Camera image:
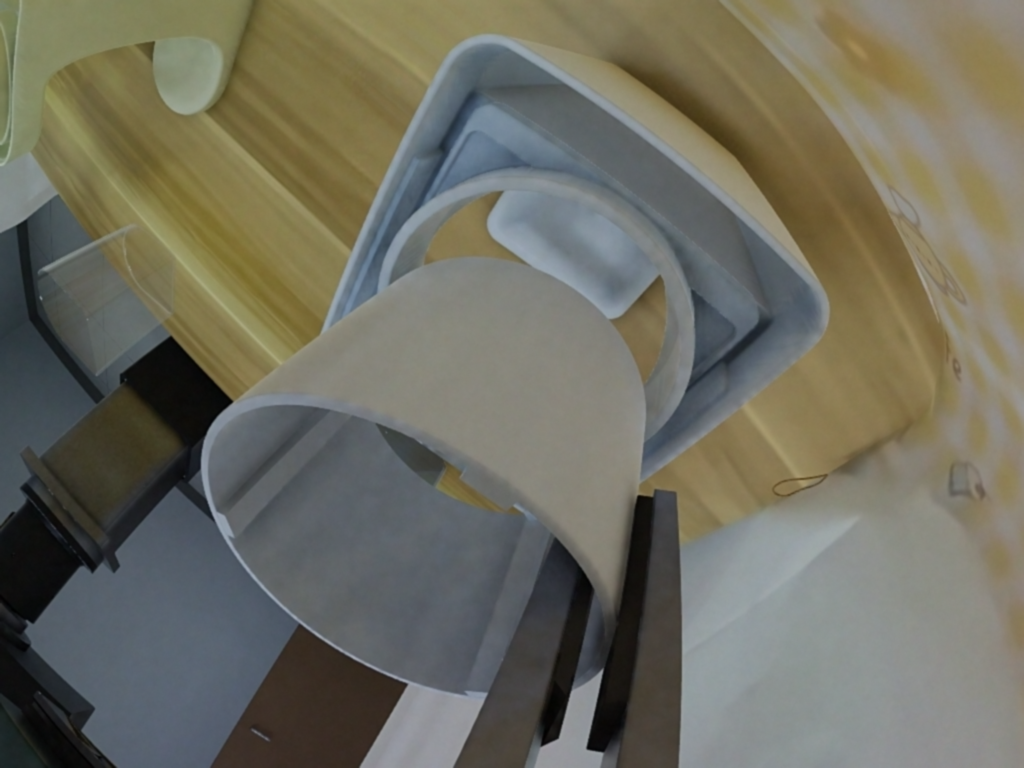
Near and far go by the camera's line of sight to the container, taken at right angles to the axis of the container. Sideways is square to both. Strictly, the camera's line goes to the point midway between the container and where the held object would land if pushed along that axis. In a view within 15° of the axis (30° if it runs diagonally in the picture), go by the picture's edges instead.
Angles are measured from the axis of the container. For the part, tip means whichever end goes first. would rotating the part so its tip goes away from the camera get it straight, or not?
no
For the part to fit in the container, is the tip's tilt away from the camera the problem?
Yes
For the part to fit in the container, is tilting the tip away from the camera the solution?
No
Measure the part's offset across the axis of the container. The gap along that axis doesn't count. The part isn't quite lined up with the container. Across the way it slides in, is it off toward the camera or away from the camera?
away
